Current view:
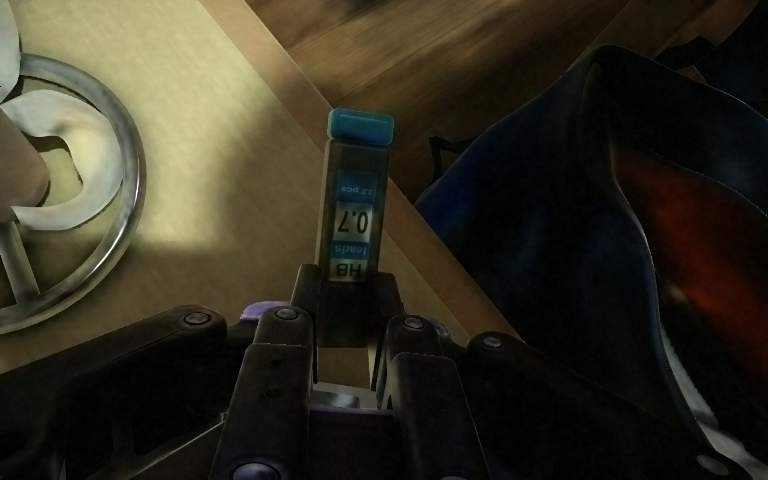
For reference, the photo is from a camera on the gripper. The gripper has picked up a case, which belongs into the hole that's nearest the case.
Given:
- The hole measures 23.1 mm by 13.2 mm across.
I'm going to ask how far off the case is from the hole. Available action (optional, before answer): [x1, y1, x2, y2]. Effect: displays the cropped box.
[150, 90, 510, 450]
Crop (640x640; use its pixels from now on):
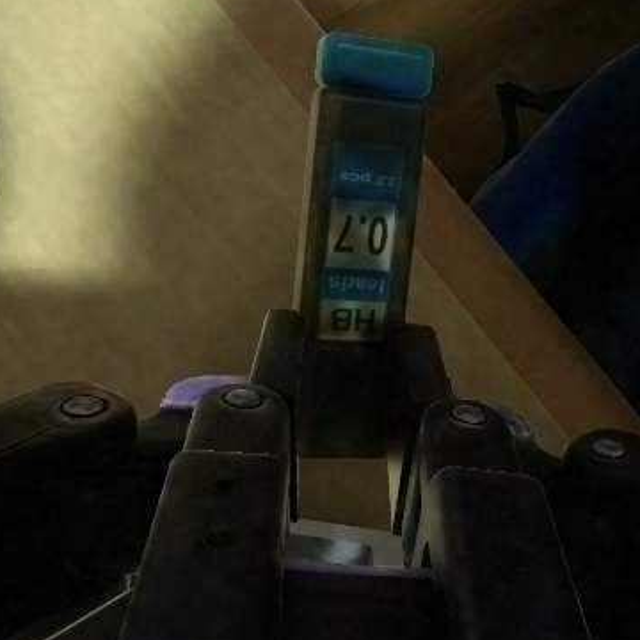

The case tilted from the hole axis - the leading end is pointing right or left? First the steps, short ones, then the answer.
Leading end at (334, 451)
50 mm back along its center line: (362, 180)
If it were straight, that would be at (386, 184)
The difference has a component of 23.7 px left
At about 5.67 px/mm, that's 23.7 / 5.67 = 4.2 mm
Its back end leans asin(4.2 / 50) = 5° that way, so its leading end points right
Final answer: Right

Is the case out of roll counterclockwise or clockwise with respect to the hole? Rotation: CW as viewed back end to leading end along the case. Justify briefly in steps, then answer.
Across its leading end, its midline runs from (282, 451) to (384, 451)
Matched to the hole, that would run from (281, 448) to (386, 455)
So it's rolled about 11° counterclockwise
Final answer: Counterclockwise

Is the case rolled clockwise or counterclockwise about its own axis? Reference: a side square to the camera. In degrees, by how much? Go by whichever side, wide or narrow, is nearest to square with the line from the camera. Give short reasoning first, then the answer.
Across its leading end, its midline runs from (282, 451) to (384, 451)
Square to the camera, that would run from (281, 447) to (386, 456)
So it's rolled about 14° counterclockwise
Final answer: 14° counterclockwise

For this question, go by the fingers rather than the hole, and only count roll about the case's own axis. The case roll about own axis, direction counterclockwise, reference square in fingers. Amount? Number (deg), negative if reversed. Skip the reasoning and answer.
12

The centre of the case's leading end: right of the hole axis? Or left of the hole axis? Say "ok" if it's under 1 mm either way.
ok

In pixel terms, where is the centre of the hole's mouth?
(312, 551)

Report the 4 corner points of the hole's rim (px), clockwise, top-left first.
(253, 527), (371, 544), (375, 576), (247, 559)

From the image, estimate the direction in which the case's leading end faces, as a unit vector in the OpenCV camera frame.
[-0.11, 0.98, 0.15]

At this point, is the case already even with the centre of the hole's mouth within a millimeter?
No

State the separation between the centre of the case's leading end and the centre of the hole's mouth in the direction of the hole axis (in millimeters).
19.6

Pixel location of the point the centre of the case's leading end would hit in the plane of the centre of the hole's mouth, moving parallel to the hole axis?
(314, 552)

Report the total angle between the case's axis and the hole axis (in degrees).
5
